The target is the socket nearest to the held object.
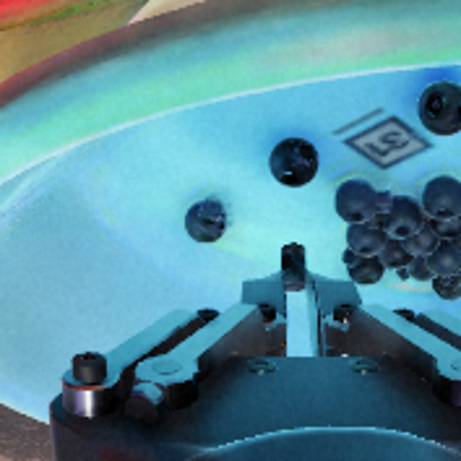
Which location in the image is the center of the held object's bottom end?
(293, 243)

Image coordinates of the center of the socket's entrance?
(294, 179)

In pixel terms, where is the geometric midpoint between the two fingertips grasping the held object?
(293, 274)

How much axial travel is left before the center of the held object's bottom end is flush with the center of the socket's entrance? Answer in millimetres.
26.0 mm

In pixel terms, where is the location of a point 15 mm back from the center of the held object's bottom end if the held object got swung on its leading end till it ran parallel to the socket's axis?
(293, 285)

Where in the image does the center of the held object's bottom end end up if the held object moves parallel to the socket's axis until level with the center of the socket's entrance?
(293, 176)
